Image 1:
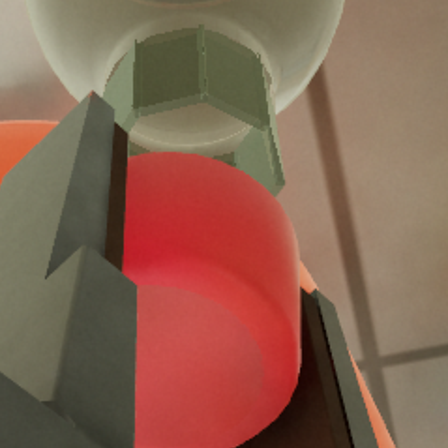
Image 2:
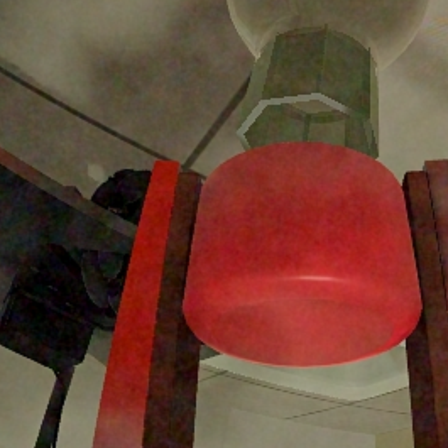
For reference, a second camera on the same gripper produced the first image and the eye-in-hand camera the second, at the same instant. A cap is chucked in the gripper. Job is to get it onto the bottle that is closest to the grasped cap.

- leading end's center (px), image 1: x=176, y=250
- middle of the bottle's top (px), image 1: x=191, y=174
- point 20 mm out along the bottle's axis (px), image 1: x=195, y=266
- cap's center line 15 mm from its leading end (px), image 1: x=164, y=324
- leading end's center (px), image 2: x=301, y=201
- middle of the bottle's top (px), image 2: x=307, y=145
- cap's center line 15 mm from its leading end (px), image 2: x=302, y=285
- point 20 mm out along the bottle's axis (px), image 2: x=295, y=239
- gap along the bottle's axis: 14.6 mm
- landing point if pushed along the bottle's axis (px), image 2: x=310, y=134
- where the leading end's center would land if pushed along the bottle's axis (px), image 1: x=175, y=185
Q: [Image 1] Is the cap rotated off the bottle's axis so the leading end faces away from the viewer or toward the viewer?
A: away
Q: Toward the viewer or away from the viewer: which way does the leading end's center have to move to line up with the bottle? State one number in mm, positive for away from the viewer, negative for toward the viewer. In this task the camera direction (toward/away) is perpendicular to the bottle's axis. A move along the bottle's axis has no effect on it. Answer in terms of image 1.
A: -1.7
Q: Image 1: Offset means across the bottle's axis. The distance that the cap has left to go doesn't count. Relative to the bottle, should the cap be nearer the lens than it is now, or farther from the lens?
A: Nearer
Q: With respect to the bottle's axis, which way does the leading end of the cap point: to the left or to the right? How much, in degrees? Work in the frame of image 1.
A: 5° right
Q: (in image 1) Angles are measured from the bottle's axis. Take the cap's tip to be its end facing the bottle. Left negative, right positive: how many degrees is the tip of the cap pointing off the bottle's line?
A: 5°
